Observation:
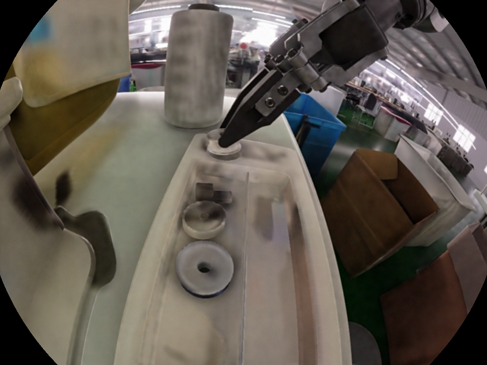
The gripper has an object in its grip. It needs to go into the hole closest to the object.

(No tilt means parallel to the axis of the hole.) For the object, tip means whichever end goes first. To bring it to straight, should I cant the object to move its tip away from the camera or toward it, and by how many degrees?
Tip away from the camera, 5°
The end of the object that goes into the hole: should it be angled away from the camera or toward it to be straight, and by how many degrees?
Away from the camera, 5°
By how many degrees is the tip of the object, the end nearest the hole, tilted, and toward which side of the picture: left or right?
8° to the right
